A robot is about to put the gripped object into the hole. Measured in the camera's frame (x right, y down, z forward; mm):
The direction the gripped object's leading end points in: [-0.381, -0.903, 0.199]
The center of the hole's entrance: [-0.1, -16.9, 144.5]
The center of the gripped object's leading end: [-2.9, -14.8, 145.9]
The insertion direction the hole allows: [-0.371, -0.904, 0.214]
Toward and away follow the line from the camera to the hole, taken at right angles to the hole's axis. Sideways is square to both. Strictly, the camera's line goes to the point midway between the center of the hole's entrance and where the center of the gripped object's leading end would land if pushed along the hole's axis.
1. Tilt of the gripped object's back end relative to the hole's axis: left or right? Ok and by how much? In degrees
0.5° right

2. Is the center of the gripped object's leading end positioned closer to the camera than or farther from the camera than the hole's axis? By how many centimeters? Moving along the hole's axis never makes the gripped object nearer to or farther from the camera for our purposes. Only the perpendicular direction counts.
0.14 cm farther

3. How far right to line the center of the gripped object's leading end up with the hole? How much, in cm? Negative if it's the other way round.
0.34

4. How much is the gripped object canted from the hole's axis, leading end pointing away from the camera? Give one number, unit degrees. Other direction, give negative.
-0.9
